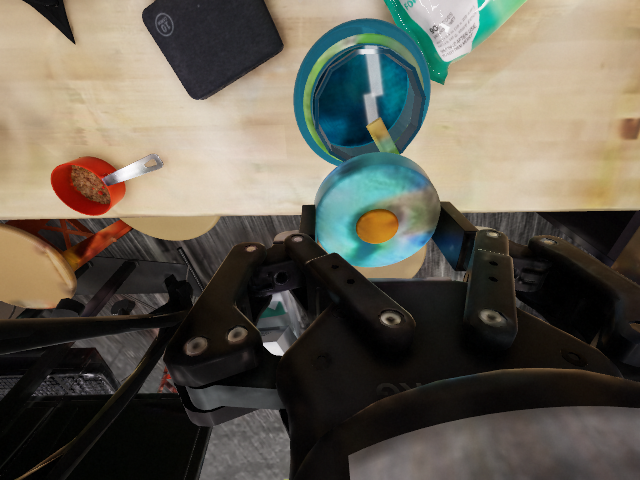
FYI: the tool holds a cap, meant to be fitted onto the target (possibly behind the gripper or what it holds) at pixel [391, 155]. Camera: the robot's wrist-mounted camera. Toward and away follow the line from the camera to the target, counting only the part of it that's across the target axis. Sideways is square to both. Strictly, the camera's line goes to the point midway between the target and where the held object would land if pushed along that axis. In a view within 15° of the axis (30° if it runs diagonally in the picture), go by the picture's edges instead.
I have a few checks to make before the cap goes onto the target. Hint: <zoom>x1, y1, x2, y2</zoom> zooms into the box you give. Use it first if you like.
<zoom>270, 70, 500, 300</zoom>
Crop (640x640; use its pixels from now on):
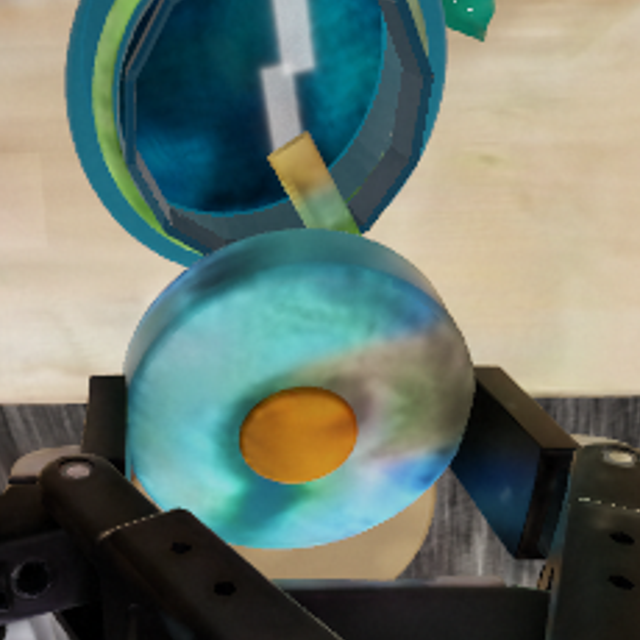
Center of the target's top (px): (338, 239)
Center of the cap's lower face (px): (284, 383)
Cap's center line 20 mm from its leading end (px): (300, 440)
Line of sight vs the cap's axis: 34°
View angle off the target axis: 22°
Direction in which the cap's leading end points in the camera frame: [-0.01, -0.63, 0.78]
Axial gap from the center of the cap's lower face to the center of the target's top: 17.2 mm
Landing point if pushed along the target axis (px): (273, 349)
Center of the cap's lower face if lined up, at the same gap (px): (357, 266)
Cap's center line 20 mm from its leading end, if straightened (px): (300, 432)

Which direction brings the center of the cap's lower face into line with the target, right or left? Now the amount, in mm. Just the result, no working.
Right, 22.4 mm

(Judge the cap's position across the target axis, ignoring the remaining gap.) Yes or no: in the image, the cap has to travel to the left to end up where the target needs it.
No

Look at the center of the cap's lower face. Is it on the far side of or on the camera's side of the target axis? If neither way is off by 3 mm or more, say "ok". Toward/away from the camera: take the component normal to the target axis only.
Far side

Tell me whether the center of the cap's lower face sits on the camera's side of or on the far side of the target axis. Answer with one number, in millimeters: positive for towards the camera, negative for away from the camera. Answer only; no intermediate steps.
-16.6

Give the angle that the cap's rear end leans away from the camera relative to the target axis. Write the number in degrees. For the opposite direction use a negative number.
5

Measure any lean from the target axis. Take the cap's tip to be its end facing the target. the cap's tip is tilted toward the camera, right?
yes
